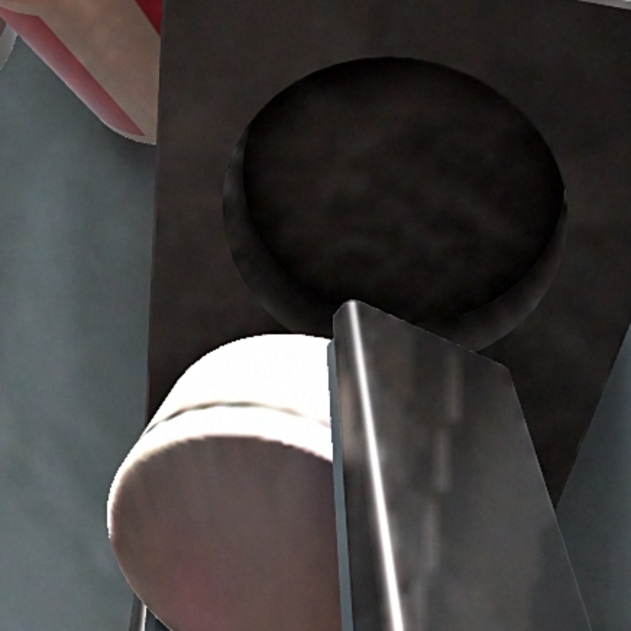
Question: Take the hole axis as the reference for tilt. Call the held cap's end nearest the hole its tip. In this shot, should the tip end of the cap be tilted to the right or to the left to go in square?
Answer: It should be tilted to the left.

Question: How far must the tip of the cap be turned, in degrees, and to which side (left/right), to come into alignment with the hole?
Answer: 5.2 degrees, left

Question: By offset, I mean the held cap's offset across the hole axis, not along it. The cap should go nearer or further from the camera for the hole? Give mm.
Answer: Nearer, 26 mm.

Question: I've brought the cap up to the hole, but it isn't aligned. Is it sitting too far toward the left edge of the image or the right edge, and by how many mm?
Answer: The left edge, 2 mm

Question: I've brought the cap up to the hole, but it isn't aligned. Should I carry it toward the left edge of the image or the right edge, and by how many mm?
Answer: The right edge, 2 mm
